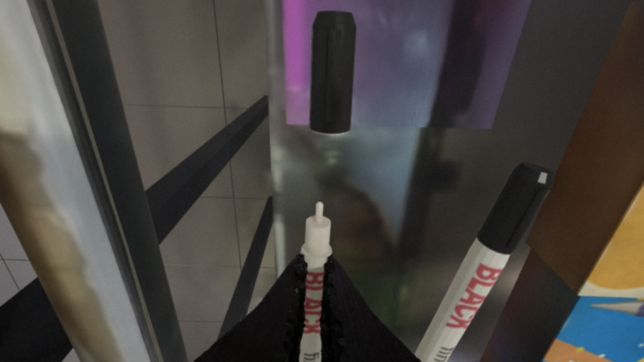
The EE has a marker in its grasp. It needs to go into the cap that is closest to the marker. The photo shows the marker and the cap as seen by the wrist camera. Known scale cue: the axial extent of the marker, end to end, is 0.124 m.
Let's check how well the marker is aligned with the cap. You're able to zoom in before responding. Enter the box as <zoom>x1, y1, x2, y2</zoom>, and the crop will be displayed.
<zoom>220, 80, 410, 270</zoom>
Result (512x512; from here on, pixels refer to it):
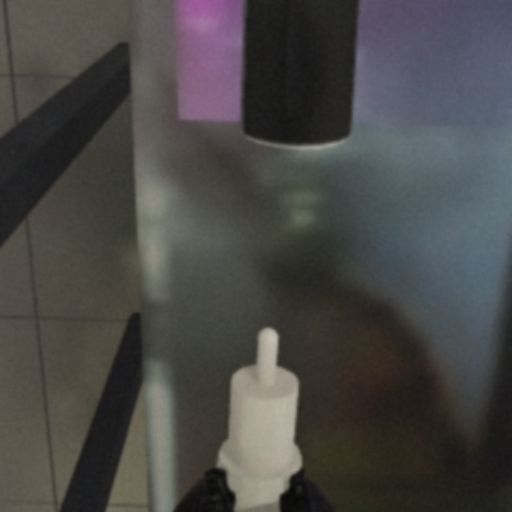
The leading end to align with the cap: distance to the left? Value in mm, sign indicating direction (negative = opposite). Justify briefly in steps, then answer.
Leading end at [268, 328], cap at [295, 134]
Gap along the axis ≈ 21.9 mm
Pushed straight in, it lands at [275, 128]
Its miss has a component of 21.0 px to the left
Scale that way ≈ 10.59 px/mm
Offset = 21.0 / 10.59 = 2.0 mm
Answer: -2.0
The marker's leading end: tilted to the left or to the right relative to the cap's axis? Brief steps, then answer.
Leading end at [268, 328]
20 mm back along its center line: [258, 480]
If it were straight, that would be at [264, 476]
The difference has a component of 5.3 px to the left
At about 8.49 px/mm, that's 5.3 / 8.49 = 0.6 mm
Its rear end leans asin(0.6 / 20) = 2° that way, so its leading end points to the right
Answer: Right
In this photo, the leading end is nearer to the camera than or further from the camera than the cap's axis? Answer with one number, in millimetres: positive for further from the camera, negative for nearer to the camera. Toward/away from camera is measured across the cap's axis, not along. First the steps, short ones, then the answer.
Leading end at [268, 328], cap at [295, 134]
Gap along the axis ≈ 21.9 mm
Pushed straight in, it lands at [275, 128]
Its miss has a component of 4.9 px further from the camera
Scale that way ≈ 2.74 px/mm
Offset = 4.9 / 2.74 = 1.8 mm
Answer: 1.8
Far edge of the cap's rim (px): [295, 122]
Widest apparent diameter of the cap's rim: 93 px
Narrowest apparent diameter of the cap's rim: 24 px
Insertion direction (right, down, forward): [0.03, -0.91, -0.42]
